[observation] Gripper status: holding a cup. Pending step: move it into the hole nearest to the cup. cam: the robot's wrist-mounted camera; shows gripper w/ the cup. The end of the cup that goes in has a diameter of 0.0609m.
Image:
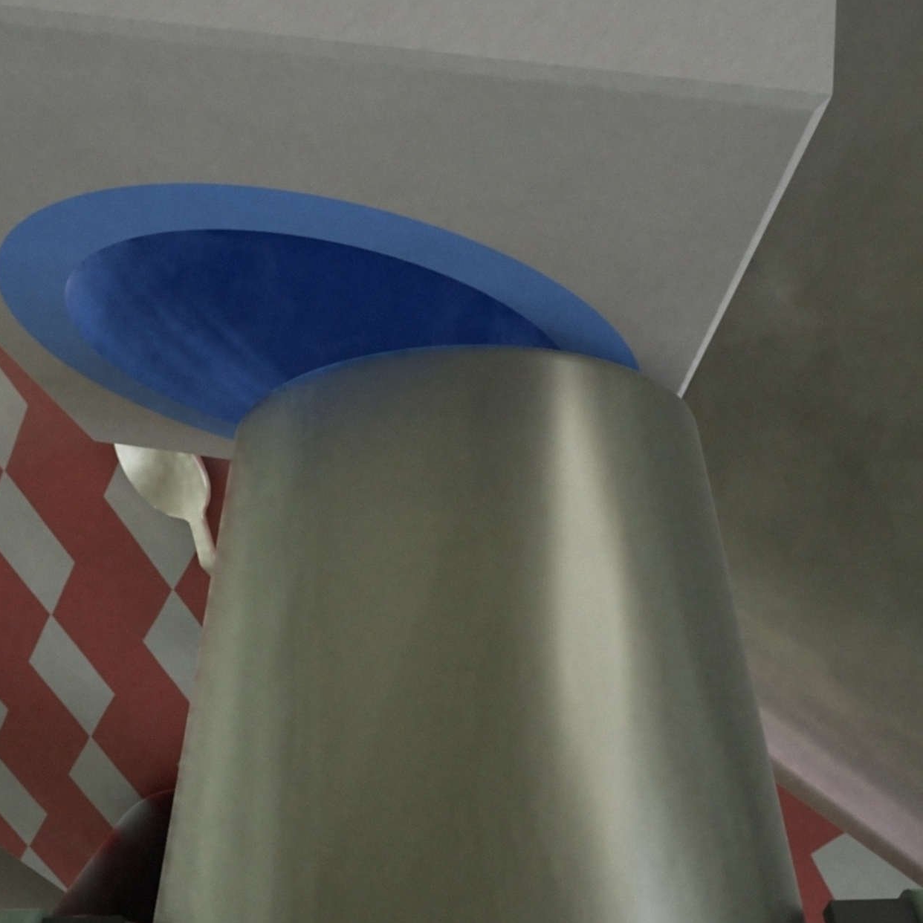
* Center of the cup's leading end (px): [465, 449]
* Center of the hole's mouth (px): [324, 366]
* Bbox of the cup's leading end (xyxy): [233, 342, 696, 520]
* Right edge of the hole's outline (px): [571, 411]
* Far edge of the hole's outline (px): [324, 446]
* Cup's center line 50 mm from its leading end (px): [476, 902]
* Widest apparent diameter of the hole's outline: 521 px
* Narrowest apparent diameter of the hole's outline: 202 px
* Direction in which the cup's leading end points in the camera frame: [-0.02, -0.93, 0.37]
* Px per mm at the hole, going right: 8.1
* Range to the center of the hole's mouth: 13.2 cm
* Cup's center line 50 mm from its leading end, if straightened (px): [396, 896]
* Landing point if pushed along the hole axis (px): [475, 383]
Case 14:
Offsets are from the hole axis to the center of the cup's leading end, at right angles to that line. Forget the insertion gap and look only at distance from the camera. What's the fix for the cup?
Move it away from the camera.
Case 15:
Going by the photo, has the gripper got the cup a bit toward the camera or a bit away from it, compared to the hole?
A bit toward the camera, 3.3 mm.
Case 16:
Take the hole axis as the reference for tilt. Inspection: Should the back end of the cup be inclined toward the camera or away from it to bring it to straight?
The back end should be inclined 4° away from the camera.
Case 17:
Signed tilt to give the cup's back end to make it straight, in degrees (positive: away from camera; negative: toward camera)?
+4°
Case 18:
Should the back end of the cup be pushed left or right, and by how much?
Left, 9°
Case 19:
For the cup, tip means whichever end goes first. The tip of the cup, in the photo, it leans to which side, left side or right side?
left
